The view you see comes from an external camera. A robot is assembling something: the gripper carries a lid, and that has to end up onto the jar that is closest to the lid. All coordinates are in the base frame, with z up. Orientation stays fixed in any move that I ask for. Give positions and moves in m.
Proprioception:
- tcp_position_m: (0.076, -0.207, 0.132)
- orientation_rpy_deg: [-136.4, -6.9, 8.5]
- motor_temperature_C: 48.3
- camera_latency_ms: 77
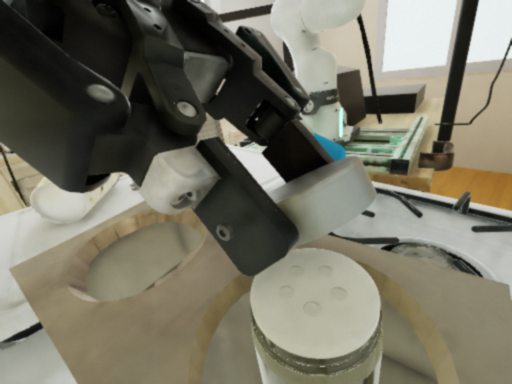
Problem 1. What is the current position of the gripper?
(0.076, -0.207, 0.132)

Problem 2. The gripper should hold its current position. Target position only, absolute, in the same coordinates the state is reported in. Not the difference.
(0.076, -0.207, 0.132)

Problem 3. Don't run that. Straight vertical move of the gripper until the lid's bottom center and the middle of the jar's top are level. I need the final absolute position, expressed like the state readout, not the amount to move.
(0.076, -0.207, 0.117)
